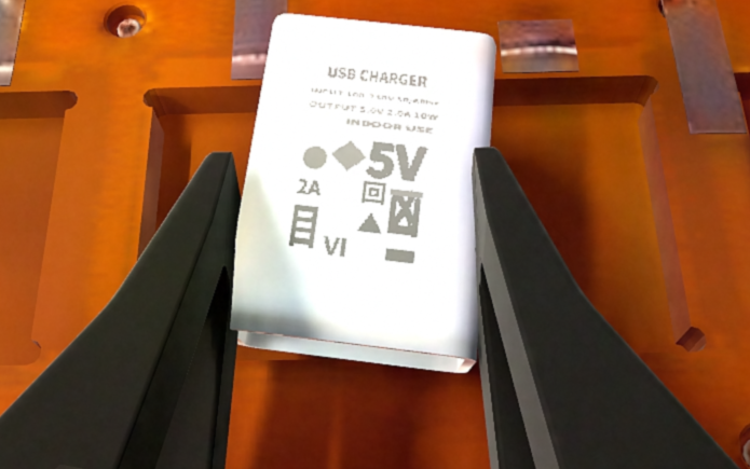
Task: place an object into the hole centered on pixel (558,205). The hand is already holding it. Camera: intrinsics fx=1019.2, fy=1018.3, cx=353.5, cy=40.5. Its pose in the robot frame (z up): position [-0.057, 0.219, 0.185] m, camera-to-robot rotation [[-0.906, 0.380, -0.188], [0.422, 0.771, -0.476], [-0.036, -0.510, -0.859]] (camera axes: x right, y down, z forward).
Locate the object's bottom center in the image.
[368, 209]

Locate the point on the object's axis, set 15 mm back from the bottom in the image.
[367, 186]

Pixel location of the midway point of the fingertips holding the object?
[354, 178]

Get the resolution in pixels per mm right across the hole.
6.4

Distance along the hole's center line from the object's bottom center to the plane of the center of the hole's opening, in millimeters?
4.1 mm

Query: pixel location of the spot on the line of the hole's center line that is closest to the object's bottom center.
[562, 196]

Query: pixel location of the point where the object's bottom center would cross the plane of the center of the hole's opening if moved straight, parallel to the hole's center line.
[369, 218]

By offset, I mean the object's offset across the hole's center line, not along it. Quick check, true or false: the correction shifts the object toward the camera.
False

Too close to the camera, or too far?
Too close.

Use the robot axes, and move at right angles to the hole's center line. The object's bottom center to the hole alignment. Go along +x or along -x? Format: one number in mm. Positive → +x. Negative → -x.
-28.4

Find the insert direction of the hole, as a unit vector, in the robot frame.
[0.00, 0.00, -1.00]

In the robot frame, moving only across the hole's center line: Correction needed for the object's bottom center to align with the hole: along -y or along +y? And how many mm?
11.3 mm +y

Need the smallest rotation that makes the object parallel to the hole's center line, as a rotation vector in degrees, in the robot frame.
[8, -3, 0]

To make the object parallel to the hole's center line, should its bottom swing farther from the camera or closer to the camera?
closer

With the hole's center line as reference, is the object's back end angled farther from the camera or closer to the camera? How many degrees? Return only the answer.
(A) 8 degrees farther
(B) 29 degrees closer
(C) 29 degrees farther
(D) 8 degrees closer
D

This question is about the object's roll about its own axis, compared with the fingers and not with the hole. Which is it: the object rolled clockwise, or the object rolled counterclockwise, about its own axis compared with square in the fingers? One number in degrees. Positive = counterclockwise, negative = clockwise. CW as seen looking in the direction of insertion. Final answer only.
-7

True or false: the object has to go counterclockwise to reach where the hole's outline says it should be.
True.
